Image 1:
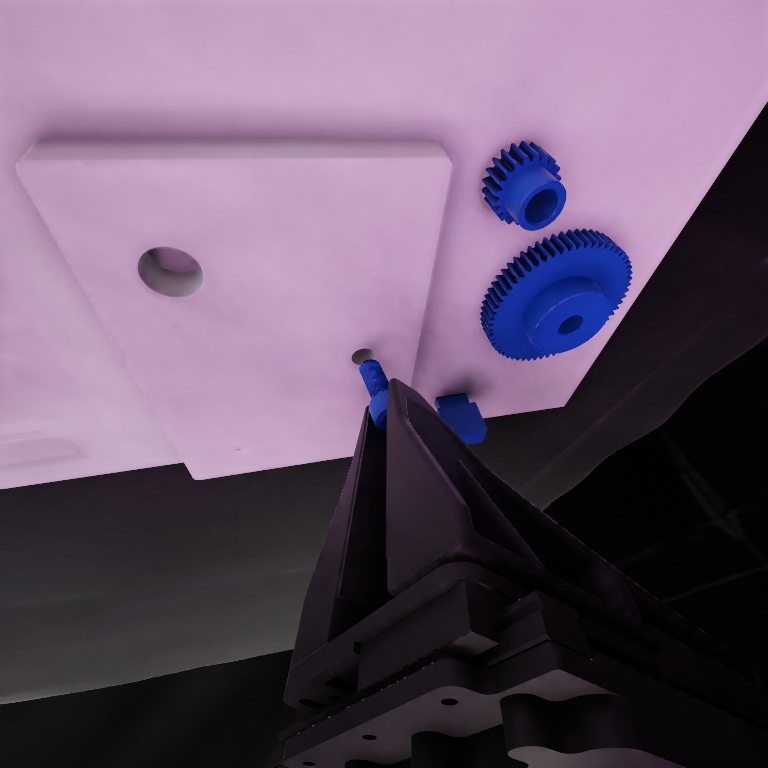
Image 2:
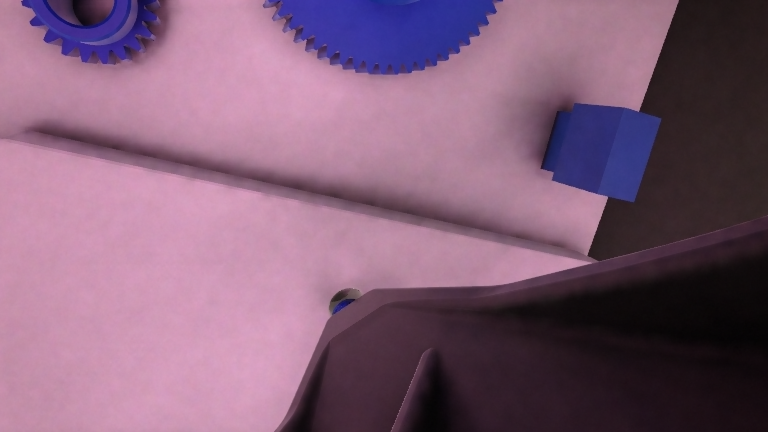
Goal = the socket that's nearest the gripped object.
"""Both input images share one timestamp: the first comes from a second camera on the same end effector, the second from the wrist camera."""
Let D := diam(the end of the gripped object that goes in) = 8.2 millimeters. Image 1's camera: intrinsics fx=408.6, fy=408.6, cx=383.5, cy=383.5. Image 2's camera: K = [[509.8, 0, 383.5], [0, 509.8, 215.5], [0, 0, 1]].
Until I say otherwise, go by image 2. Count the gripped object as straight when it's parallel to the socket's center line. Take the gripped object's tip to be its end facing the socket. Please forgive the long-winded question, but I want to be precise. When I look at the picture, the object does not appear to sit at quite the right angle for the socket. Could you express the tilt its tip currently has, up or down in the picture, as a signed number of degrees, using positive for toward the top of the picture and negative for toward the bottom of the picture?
-7.0°
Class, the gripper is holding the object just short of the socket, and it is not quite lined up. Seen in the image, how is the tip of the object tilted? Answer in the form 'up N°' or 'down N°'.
down 7.0°
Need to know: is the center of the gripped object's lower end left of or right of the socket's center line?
Left
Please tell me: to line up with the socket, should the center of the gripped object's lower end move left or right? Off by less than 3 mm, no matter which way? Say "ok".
ok
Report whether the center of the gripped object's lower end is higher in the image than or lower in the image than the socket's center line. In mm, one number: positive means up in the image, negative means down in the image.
1.4
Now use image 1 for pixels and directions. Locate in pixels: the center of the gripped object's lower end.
(369, 366)
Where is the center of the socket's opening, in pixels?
(363, 357)
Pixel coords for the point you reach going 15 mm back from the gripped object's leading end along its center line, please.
(381, 392)
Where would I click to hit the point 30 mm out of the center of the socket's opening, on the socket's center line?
(379, 417)
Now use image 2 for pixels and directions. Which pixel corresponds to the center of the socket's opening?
(348, 306)
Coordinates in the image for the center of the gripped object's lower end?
(349, 315)
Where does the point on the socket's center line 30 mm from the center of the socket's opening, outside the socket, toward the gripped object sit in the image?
(390, 373)
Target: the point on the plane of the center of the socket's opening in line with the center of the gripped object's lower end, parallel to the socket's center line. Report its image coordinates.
(341, 302)
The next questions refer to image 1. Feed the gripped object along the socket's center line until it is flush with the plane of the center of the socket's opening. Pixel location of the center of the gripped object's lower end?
(365, 353)
